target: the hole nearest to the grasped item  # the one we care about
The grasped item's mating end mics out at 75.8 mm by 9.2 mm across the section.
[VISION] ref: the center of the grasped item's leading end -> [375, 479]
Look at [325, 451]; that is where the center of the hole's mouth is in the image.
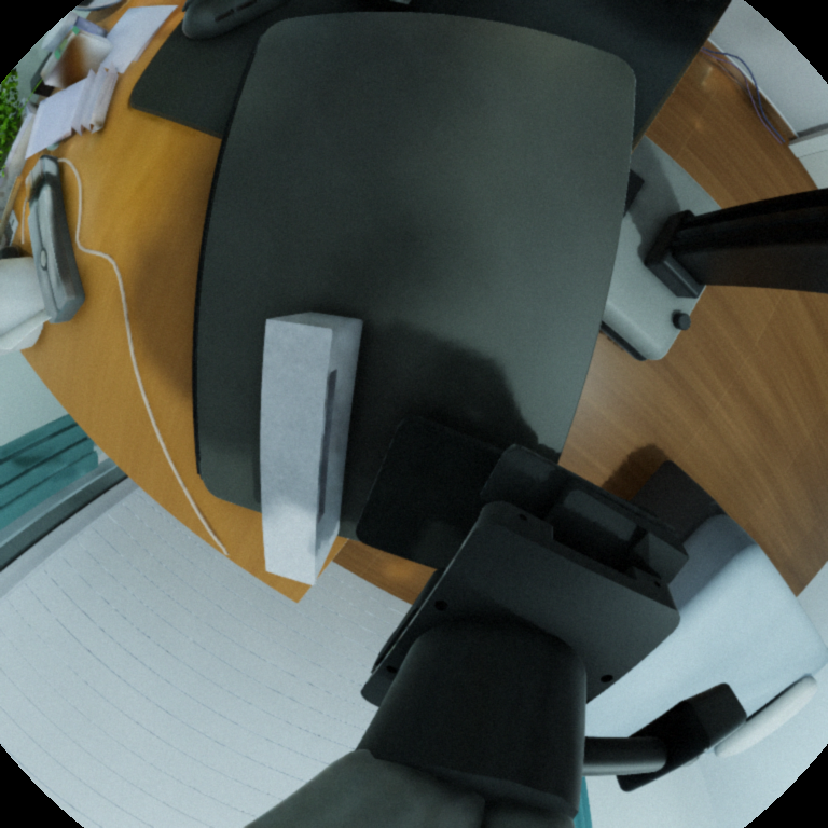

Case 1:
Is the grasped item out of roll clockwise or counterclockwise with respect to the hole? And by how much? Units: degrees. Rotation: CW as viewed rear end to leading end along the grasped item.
0 deg
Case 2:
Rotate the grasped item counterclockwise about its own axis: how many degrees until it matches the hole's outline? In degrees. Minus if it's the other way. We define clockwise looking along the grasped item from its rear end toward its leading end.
0
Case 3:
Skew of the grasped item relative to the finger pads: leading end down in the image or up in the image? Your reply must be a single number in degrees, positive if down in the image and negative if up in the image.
0
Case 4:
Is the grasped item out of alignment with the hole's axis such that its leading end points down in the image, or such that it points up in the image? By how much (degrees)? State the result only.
9 deg up
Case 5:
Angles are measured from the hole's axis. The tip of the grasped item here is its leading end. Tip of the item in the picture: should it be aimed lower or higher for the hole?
lower
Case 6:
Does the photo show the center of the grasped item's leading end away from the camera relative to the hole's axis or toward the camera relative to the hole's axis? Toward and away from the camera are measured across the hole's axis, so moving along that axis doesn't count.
Away
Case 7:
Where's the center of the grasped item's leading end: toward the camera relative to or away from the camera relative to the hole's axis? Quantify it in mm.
14.2 mm away
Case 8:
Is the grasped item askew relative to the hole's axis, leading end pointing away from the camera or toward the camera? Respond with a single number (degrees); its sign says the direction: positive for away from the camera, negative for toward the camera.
-8
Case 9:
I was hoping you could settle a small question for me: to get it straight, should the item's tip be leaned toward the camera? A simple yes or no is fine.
No
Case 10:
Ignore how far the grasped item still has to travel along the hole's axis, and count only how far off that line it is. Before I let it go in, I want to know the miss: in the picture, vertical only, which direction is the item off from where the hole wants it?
Down
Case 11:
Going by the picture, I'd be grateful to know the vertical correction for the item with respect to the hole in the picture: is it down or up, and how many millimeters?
Up, 7.6 mm
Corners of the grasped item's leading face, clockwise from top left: [401, 416], [399, 423], [352, 534], [356, 524]
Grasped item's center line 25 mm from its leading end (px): [423, 498]
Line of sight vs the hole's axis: 75 deg
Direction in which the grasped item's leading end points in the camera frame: [-0.92, -0.38, -0.07]
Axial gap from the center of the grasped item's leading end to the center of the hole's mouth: 23.5 mm
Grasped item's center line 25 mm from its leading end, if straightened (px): [426, 490]
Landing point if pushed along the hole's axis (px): [329, 469]
